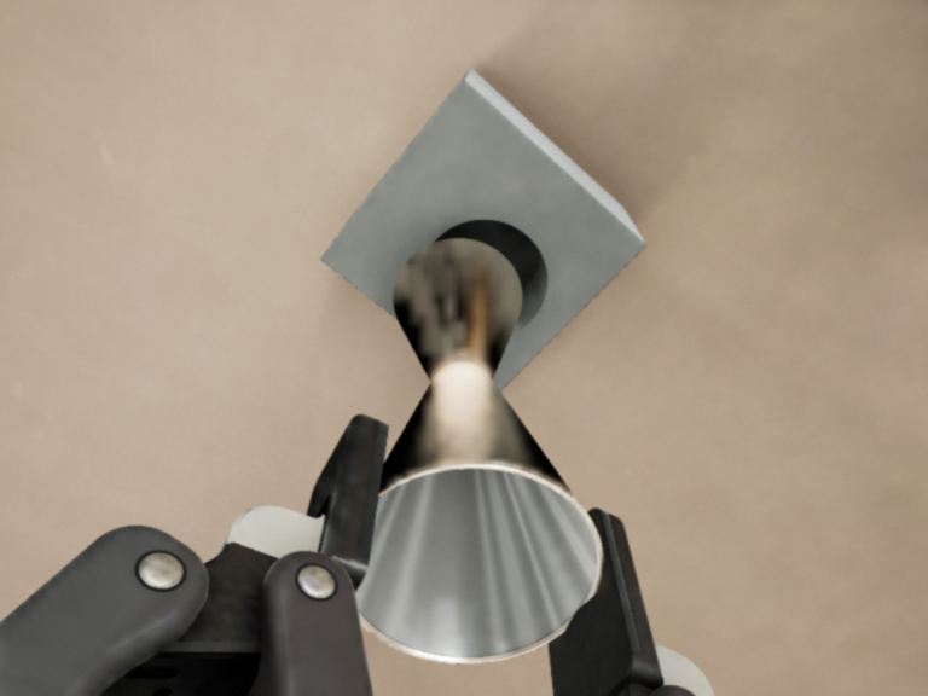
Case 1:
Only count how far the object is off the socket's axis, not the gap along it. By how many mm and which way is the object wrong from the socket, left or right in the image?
7.6 mm left

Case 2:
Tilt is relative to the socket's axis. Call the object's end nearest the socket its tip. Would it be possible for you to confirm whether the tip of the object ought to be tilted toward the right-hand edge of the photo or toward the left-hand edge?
It ought to be tilted toward the right-hand edge.

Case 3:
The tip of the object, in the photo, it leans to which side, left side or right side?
left

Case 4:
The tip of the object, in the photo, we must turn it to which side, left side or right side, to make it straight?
right

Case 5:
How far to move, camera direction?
0.9 mm toward the camera.

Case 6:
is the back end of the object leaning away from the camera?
yes

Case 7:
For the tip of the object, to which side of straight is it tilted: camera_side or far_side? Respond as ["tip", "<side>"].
["tip", "camera_side"]

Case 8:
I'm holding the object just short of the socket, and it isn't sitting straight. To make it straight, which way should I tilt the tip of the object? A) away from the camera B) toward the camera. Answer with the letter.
A
